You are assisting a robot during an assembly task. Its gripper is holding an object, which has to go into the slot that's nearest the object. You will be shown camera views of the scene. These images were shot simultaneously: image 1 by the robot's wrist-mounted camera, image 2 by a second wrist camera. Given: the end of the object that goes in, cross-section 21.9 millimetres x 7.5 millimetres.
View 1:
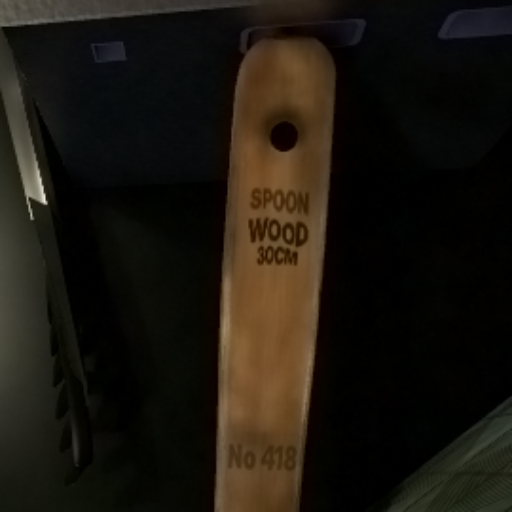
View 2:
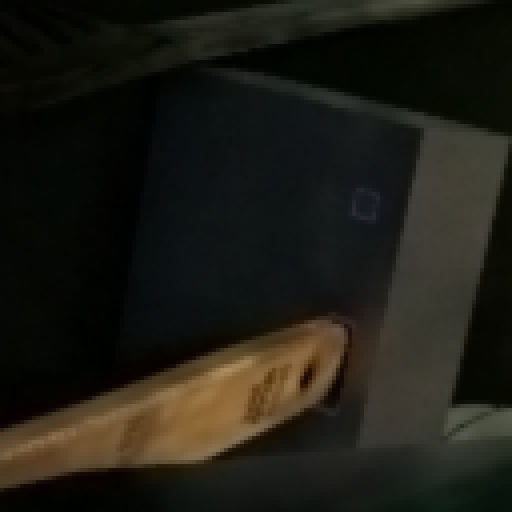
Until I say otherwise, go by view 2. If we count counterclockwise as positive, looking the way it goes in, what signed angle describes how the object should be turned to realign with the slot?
6°
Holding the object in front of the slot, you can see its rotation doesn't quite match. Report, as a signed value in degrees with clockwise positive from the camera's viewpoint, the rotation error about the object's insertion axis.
+6 degrees
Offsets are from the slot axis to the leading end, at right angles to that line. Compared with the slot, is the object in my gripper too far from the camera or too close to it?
It's too close to the camera.
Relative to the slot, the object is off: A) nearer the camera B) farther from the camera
A
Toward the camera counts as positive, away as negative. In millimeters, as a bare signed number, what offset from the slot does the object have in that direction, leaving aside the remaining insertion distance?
1.2
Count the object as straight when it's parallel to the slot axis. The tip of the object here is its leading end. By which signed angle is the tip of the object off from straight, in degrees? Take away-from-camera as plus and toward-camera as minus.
+11°
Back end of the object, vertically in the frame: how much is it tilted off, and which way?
5°, down
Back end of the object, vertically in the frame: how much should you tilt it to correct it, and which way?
5°, up
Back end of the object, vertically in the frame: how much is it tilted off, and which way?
5°, down
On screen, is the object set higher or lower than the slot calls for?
higher
